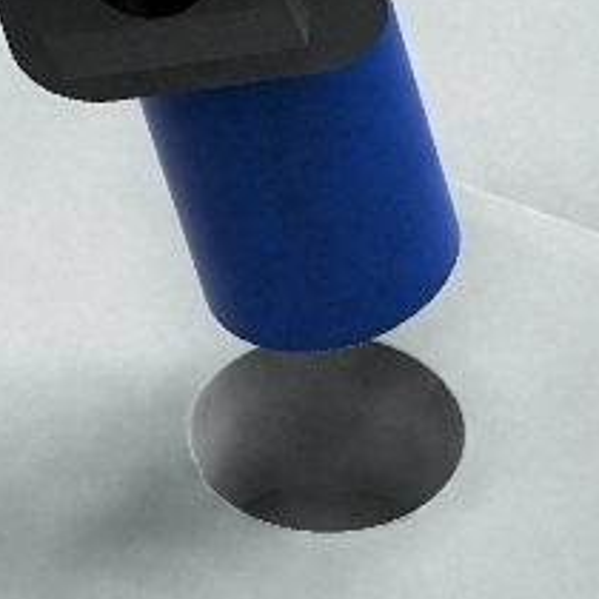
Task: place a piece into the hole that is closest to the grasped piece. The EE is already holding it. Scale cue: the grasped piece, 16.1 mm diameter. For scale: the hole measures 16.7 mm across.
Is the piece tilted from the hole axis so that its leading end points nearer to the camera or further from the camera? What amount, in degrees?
2 deg nearer
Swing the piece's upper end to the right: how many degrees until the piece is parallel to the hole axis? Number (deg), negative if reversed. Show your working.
Leading end at x=333, y=265
10 mm back along its center line: x=295, y=146
If it were straight, that would be at x=335, y=147
The difference has a component of 39.3 px to the left
At about 16.69 px/mm, that's 39.3 / 16.69 = 2.4 mm
Its upper end leans asin(2.4 / 10) = 14° that way, so its leading end points to the right
Answer: 14
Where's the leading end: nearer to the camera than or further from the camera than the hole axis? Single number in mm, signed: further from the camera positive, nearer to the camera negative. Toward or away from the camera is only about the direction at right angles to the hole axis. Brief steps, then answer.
Leading end at x=333, y=265, hole at x=326, y=431
Gap along the axis ≈ 11.7 mm
Pushed straight in, it lands at x=330, y=398
Its miss has a component of 32.8 px further from the camera
Scale that way ≈ 11.6 px/mm
Offset = 32.8 / 11.6 = 2.8 mm
Answer: 2.8
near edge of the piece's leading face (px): x=330, y=356
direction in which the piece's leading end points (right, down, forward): [0.28, 0.71, 0.65]
